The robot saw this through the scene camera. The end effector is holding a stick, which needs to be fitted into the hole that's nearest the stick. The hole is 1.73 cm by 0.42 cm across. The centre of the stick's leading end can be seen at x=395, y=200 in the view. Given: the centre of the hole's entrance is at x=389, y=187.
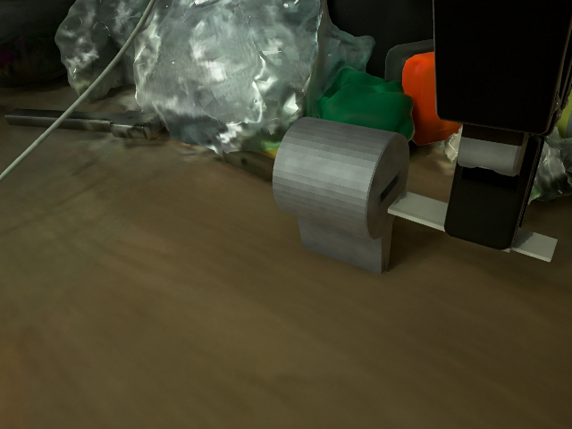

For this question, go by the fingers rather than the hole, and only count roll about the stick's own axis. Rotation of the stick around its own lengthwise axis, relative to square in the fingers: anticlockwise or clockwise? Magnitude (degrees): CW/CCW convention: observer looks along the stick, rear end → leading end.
anticlockwise, 13°
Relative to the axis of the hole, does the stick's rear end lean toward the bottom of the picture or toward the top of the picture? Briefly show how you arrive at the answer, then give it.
Leading end at x=395, y=200
50 mm back along its center line: x=535, y=245
If it were straight, that would be at x=538, y=237
The difference has a component of 7.9 px toward the bottom of the picture
At about 3.01 px/mm, that's 7.9 / 3.01 = 2.6 mm
Its rear end leans asin(2.6 / 50) = 3° that way, so its leading end points toward the top of the picture
So: down
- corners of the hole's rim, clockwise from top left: x=398, y=172, x=398, y=181, x=380, y=204, x=380, y=194
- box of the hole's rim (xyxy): [380, 172, 398, 204]
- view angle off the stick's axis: 74°
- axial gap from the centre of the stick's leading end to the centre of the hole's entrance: 3.2 mm
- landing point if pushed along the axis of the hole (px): x=387, y=198
